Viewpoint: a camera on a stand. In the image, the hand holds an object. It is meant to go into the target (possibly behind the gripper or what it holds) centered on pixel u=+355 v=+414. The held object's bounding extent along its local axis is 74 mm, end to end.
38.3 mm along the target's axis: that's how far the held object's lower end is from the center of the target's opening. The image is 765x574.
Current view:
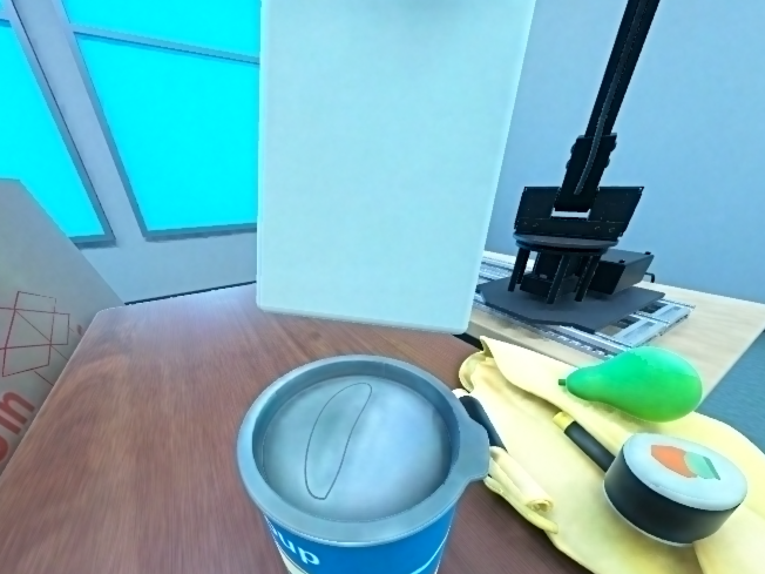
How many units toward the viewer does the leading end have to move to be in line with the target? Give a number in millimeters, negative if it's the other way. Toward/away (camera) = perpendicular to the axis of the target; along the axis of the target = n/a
-0.5
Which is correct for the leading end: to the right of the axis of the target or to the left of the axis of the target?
right
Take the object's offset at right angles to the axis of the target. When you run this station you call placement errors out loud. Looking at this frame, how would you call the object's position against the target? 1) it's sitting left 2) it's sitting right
2
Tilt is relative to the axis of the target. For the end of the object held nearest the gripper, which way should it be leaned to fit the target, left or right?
left
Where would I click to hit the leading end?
(364, 291)
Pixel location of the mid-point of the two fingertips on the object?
(375, 25)
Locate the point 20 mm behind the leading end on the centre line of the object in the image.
(376, 191)
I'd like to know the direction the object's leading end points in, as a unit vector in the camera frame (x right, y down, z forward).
[-0.09, 0.86, 0.49]
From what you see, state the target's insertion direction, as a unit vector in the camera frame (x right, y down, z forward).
[0.02, 0.87, 0.49]
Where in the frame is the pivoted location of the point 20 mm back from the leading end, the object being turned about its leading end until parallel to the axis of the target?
(364, 190)
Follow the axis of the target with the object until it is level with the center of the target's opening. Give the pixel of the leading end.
(365, 415)
